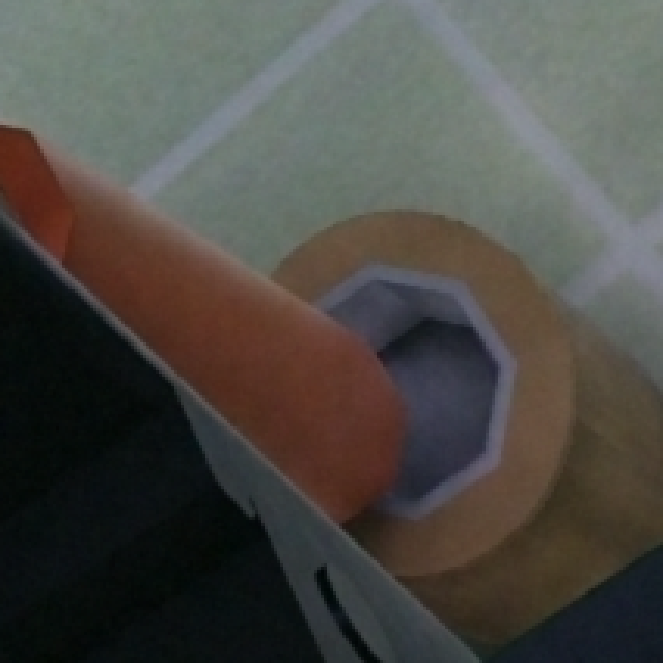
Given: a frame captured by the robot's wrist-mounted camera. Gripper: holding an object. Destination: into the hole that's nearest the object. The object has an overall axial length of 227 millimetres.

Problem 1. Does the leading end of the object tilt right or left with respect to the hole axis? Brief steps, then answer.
Leading end at (314, 425)
30 mm back along its center line: (192, 362)
If it were straight, that would be at (170, 338)
The difference has a component of 19.0 px right
At about 11.78 px/mm, that's 19.0 / 11.78 = 1.6 mm
Its rear end leans asin(1.6 / 30) = 3° that way, so its leading end points left
=> left
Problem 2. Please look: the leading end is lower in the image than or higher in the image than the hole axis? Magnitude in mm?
3.2 mm lower
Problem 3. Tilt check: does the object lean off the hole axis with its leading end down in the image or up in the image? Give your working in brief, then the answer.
Leading end at (314, 425)
30 mm back along its center line: (192, 362)
If it were straight, that would be at (170, 338)
The difference has a component of 27.1 px down in the image
At about 12.84 px/mm, that's 27.1 / 12.84 = 2.1 mm
Its rear end leans asin(2.1 / 30) = 4° that way, so its leading end points up in the image
=> up
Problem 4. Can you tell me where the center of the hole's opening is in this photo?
(393, 387)
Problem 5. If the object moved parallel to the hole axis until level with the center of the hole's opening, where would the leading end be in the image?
(331, 435)
